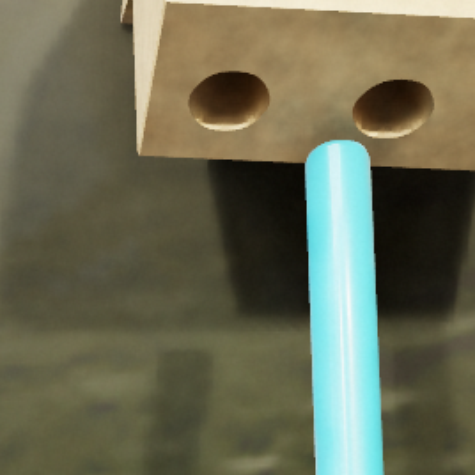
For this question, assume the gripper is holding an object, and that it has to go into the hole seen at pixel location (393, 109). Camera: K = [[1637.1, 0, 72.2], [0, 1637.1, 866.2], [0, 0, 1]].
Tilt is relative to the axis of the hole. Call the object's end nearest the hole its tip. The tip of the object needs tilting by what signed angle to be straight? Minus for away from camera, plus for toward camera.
-6°
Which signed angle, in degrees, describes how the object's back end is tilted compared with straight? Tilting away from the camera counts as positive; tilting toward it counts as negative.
+6°
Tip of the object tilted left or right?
Right
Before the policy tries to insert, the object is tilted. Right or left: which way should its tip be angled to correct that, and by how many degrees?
Left, 2 degrees
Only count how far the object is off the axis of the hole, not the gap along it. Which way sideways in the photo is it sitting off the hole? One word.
left
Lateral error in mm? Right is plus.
-6.5 mm
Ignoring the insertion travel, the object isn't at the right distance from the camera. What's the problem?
It's too far from the camera.
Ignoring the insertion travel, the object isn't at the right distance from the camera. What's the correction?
Bring it closer to the camera.
